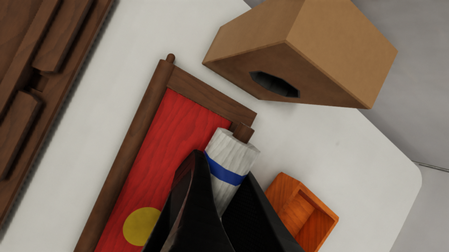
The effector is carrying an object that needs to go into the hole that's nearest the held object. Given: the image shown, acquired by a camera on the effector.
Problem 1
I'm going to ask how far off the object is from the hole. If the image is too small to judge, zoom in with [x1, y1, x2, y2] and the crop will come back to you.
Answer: [150, 10, 380, 240]
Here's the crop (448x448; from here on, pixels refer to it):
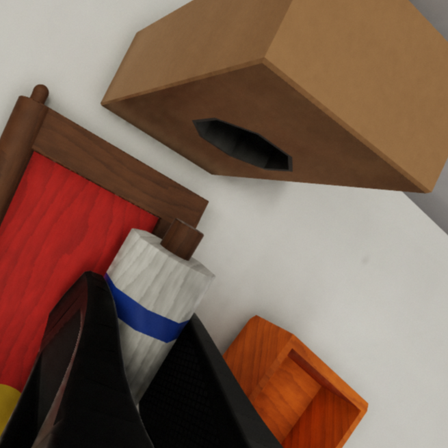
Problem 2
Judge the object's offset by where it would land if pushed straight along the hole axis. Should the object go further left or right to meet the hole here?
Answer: right
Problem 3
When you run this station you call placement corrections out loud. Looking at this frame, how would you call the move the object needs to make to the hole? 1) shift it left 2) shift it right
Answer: 2
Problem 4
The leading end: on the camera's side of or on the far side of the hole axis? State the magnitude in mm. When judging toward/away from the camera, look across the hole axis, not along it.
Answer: camera's side, 4 mm
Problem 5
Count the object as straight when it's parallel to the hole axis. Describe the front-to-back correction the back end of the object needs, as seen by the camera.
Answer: Leaning toward the camera
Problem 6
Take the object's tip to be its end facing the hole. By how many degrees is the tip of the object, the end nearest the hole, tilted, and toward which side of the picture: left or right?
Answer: 5° to the right
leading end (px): [189, 226]
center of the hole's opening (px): [242, 146]
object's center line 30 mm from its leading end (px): [133, 320]
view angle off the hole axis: 74°
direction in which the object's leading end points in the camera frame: [0.50, -0.86, -0.11]
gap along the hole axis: 27 mm
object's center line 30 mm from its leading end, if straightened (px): [139, 328]
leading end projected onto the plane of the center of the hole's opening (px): [233, 137]
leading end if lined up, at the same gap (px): [199, 232]
